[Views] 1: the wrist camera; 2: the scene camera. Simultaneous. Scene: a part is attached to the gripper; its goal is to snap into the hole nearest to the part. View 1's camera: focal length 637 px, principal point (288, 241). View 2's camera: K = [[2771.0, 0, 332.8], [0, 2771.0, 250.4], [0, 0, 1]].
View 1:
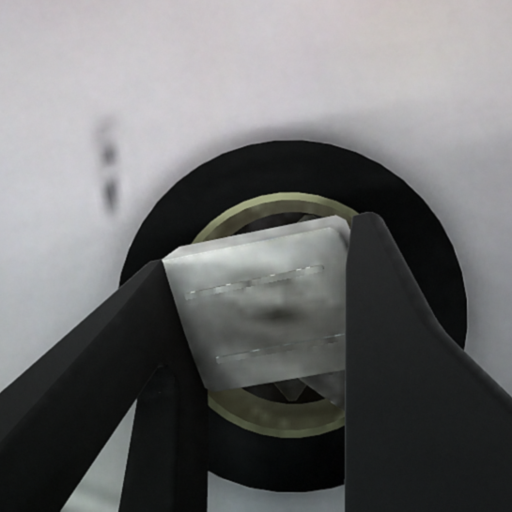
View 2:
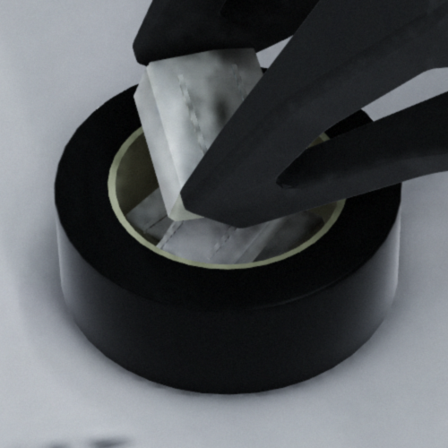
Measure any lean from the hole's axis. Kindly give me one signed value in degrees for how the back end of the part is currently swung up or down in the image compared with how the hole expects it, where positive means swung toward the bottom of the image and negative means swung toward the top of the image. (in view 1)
+17°
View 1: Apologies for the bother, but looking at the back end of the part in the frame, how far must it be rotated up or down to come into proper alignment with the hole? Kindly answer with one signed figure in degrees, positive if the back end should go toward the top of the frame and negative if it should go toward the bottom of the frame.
+17°
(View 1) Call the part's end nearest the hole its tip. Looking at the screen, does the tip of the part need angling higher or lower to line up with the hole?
Lower
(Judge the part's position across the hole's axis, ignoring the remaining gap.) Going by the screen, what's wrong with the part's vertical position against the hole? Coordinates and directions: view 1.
It's high
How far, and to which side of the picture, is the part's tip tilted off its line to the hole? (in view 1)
8° to the right
